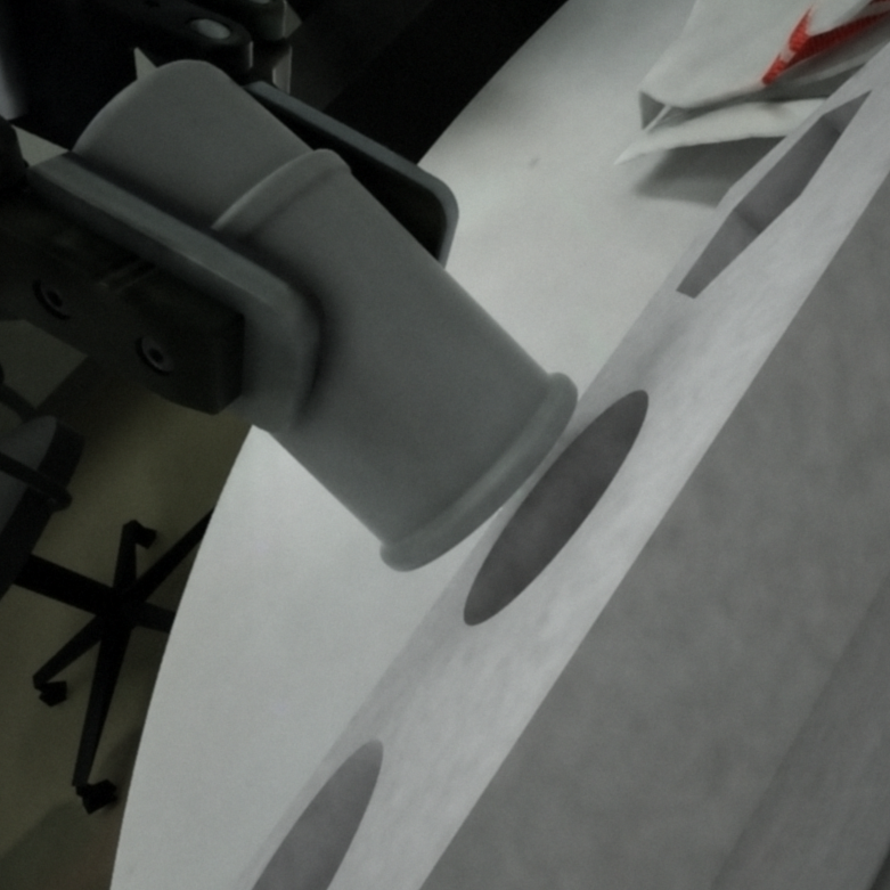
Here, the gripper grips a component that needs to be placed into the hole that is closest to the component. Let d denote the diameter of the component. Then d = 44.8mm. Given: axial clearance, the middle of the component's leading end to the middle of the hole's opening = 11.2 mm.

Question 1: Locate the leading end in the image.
(485, 477)

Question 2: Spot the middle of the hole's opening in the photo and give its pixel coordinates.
(550, 504)

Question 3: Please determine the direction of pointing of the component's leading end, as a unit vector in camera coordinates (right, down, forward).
[0.66, 0.66, 0.36]

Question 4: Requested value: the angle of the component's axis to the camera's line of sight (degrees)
76

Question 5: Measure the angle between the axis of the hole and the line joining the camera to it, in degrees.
78

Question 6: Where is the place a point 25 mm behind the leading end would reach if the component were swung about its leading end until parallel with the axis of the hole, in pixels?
(365, 387)

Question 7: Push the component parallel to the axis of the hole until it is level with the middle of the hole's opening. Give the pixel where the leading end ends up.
(535, 516)

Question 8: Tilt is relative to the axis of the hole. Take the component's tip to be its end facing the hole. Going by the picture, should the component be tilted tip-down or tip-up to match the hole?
tip-up

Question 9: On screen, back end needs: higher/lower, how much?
Lower, 8°

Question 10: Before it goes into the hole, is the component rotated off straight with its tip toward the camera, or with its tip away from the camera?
It's rotated with its tip away from the camera.

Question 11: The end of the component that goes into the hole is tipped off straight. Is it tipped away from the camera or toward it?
away

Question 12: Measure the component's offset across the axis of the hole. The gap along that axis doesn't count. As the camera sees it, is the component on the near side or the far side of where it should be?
the far side

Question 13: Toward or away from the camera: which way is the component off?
Away from the camera

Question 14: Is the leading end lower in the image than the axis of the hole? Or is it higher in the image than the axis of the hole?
Lower

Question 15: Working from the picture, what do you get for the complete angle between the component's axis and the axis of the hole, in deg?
11
